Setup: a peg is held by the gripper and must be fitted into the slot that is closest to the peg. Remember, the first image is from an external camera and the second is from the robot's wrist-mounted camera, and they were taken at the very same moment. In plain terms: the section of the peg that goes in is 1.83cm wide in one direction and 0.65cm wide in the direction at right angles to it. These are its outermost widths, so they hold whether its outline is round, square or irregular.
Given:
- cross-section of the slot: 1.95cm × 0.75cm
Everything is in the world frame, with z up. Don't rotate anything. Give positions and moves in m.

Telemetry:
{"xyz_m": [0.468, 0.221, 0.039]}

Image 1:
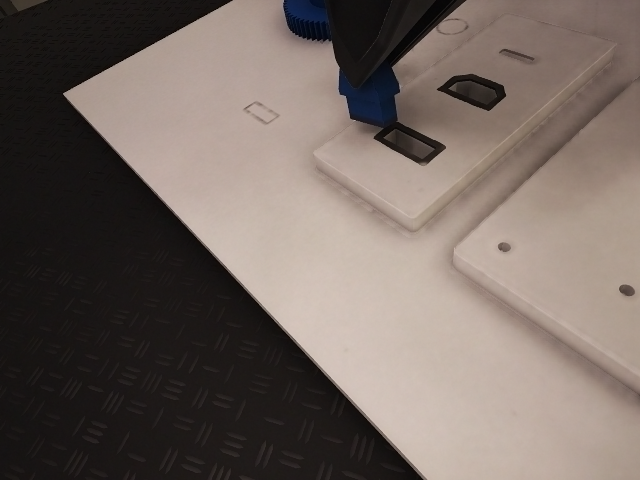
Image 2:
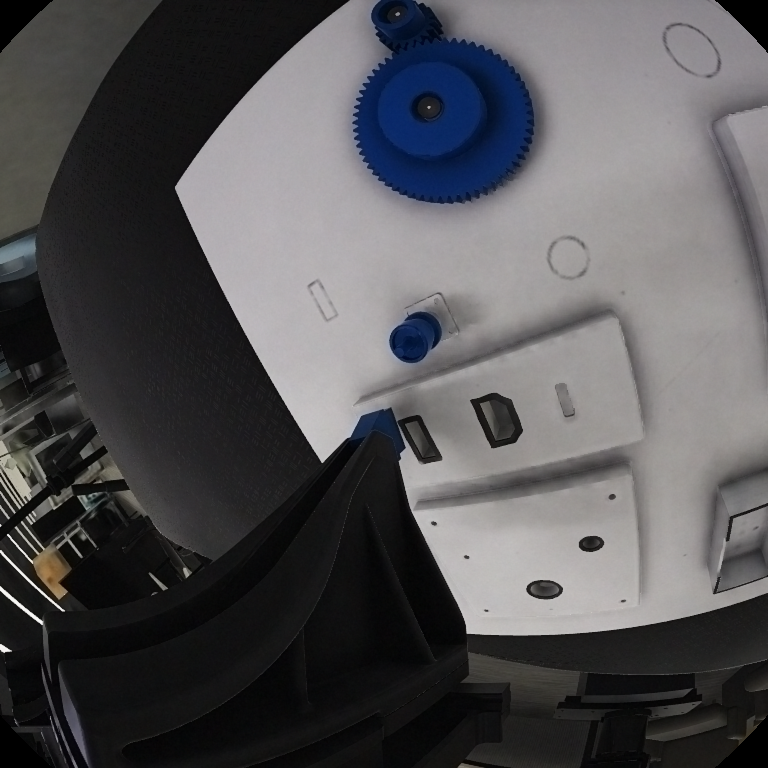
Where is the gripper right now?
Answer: [0.468, 0.221, 0.039]
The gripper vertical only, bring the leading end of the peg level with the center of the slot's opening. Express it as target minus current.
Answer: [0.000, 0.000, -0.007]
